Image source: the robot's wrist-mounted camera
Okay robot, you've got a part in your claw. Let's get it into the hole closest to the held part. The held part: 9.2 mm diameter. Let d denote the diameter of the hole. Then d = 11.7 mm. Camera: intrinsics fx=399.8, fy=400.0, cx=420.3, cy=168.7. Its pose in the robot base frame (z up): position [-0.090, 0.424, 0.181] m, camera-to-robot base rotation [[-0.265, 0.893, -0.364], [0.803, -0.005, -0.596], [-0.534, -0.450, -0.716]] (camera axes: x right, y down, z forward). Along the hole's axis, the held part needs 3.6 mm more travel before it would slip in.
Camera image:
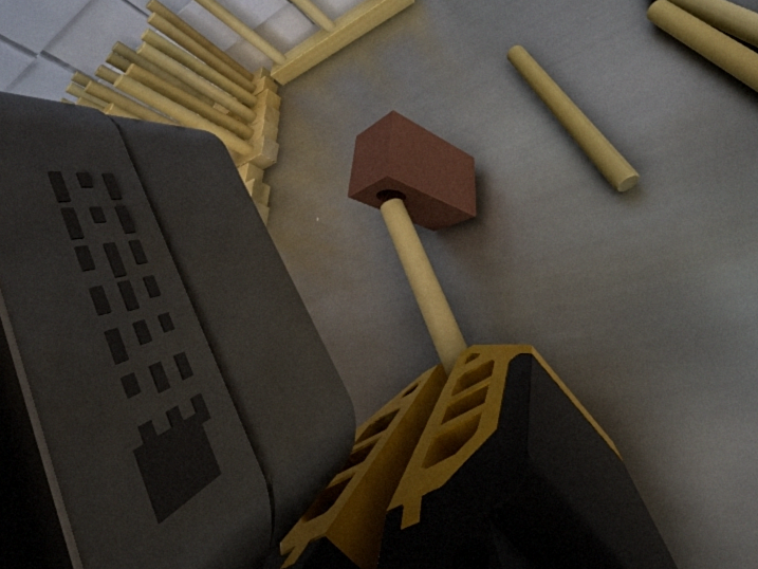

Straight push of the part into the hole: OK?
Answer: No. Tilt the part's back end 24° left and 6° farther from the camera, pivoting on its leading end. Then push it straight in.
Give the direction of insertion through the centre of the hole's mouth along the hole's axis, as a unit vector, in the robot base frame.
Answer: [-0.96, -0.27, 0.00]
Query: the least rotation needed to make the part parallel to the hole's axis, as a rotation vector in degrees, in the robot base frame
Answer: [3, -10, -22]
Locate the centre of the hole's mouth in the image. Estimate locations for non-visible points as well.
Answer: (391, 196)
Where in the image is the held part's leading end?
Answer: (390, 204)
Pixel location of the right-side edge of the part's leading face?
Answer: (402, 201)
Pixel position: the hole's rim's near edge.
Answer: (391, 189)
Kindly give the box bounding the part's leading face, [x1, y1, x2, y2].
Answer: [379, 197, 402, 211]
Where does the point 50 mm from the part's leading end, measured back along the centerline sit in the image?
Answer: (445, 332)
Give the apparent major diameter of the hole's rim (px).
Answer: 30 px
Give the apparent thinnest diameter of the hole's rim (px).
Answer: 13 px
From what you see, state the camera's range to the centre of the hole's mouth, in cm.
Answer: 15.6 cm
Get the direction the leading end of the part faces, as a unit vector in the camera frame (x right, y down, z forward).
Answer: [-0.38, -0.77, 0.52]
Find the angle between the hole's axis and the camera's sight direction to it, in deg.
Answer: 63°
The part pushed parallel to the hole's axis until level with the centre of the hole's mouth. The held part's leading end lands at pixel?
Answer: (391, 196)
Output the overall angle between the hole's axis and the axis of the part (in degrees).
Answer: 25°
